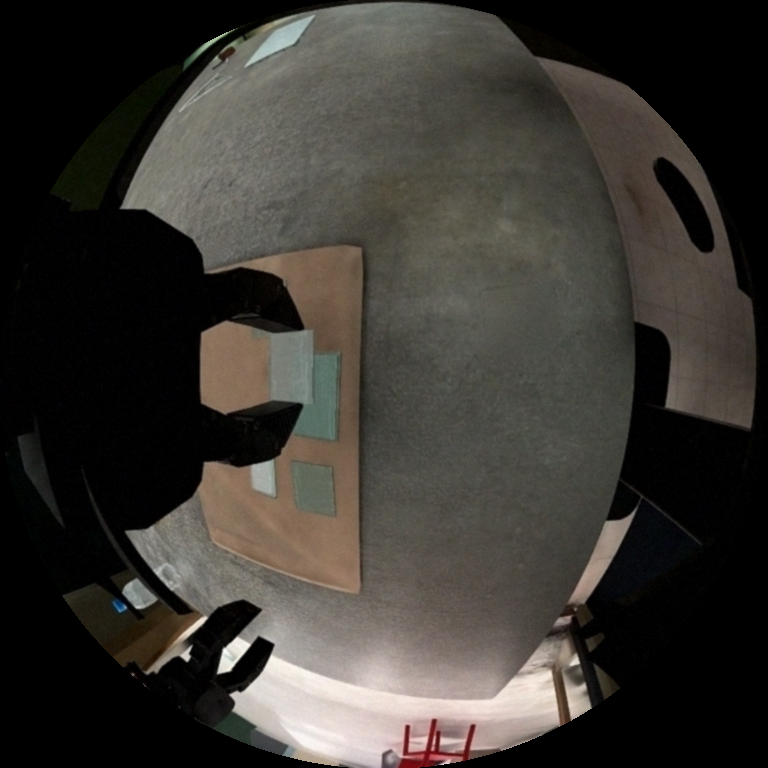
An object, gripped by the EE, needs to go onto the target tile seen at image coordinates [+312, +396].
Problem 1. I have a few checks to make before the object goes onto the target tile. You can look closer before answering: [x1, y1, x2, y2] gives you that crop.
[180, 230, 400, 450]
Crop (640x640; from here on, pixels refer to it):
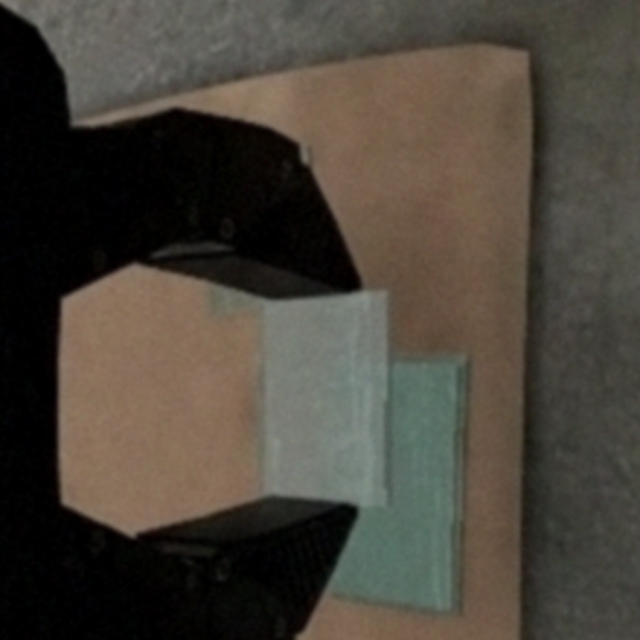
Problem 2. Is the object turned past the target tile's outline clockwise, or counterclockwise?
counterclockwise
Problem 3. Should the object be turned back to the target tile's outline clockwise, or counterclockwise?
clockwise
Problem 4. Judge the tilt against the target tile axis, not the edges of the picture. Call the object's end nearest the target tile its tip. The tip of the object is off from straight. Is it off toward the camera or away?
toward
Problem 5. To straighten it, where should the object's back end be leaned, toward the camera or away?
It should be leaned toward the camera.
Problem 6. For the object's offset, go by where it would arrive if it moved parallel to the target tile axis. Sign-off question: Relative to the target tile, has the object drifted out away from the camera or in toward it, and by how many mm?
Out away from the camera, 1.9 mm
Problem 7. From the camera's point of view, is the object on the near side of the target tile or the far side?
The far side.
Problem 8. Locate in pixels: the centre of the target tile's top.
(384, 484)
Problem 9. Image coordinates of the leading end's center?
(324, 398)
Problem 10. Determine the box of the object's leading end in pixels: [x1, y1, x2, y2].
[265, 291, 394, 506]
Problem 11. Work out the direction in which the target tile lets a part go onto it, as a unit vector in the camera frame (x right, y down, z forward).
[0.24, -0.06, 0.97]
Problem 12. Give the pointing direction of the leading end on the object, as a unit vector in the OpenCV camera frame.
[0.31, -0.06, 0.95]
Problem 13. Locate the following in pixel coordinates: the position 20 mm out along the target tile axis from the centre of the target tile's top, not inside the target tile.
(349, 492)
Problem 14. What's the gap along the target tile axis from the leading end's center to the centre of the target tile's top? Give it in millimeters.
24.6 mm
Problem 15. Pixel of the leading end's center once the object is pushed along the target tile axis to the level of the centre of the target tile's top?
(369, 398)
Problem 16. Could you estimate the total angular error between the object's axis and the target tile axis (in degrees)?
4
